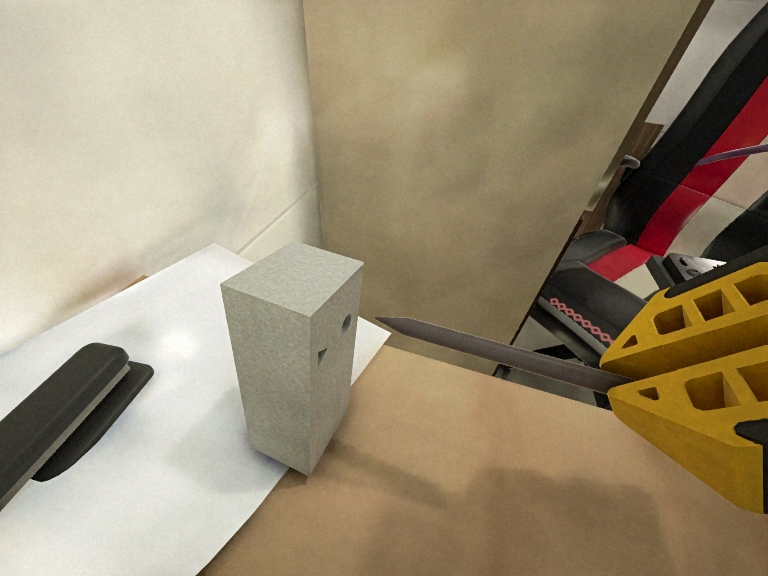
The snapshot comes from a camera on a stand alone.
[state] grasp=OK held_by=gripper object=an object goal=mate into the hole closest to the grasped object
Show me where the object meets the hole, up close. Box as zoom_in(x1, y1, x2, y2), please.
zoom_in(320, 240, 440, 360)
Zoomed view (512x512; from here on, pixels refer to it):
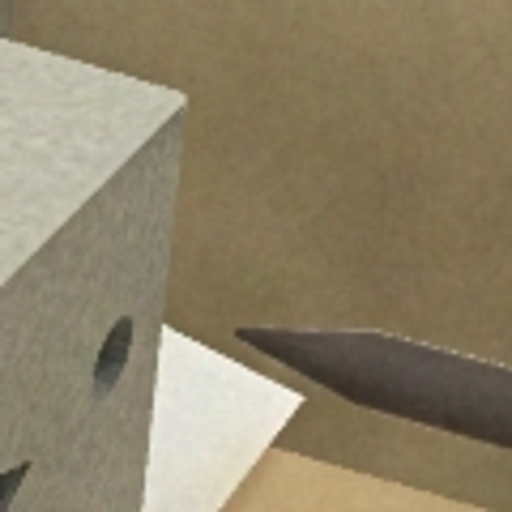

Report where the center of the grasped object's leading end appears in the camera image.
(234, 331)

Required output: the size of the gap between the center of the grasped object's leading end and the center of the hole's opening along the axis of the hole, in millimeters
12 mm

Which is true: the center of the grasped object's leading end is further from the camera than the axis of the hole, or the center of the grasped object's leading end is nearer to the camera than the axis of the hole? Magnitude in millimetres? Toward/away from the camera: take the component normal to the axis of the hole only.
Further, 1 mm

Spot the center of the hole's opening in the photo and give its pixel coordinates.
(112, 359)

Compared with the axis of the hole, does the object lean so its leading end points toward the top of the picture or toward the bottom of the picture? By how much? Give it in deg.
Down, 3°

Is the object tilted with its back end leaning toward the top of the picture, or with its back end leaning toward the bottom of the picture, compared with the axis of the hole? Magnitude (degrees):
Up, 3°

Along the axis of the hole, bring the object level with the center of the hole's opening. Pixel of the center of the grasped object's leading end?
(138, 298)

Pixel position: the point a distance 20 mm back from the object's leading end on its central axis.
(413, 382)
